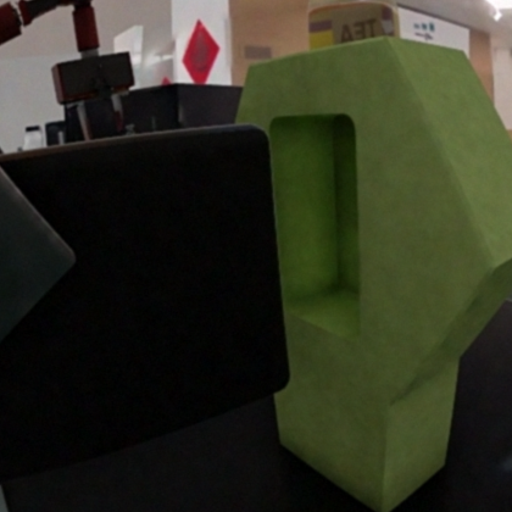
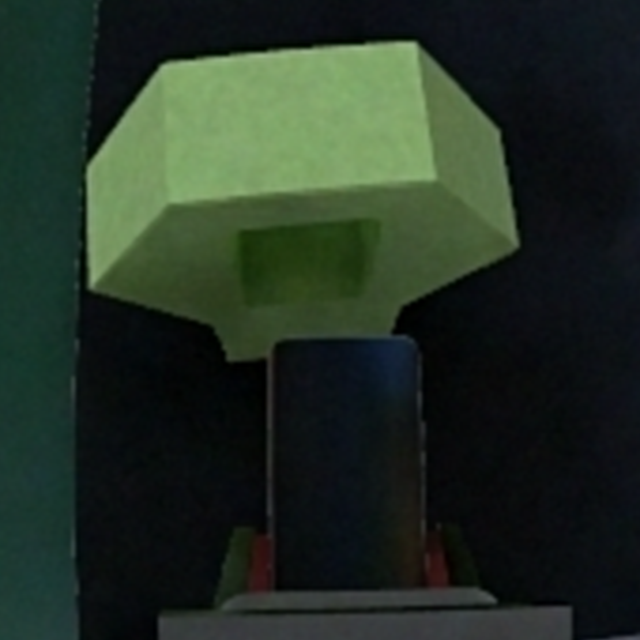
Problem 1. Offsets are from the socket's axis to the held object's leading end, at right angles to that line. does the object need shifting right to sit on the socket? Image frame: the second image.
no
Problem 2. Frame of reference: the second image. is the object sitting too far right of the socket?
yes
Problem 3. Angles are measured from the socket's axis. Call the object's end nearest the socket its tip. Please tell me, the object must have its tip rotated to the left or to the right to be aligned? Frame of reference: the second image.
To the left.
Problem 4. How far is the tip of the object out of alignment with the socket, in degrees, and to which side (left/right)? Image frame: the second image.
5 degrees, right
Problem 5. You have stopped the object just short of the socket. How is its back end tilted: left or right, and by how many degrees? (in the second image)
Left, 5°
